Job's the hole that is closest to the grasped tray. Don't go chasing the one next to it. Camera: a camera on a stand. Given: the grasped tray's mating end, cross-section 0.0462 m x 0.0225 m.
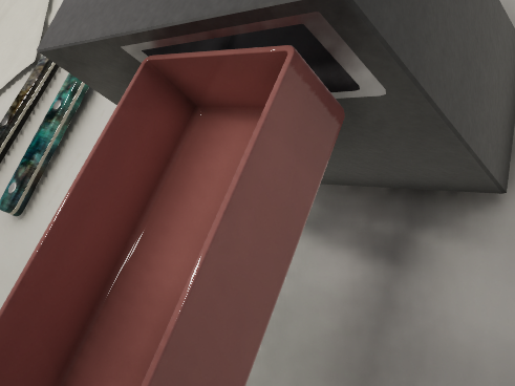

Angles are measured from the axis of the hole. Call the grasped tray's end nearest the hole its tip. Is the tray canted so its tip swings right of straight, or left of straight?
Right
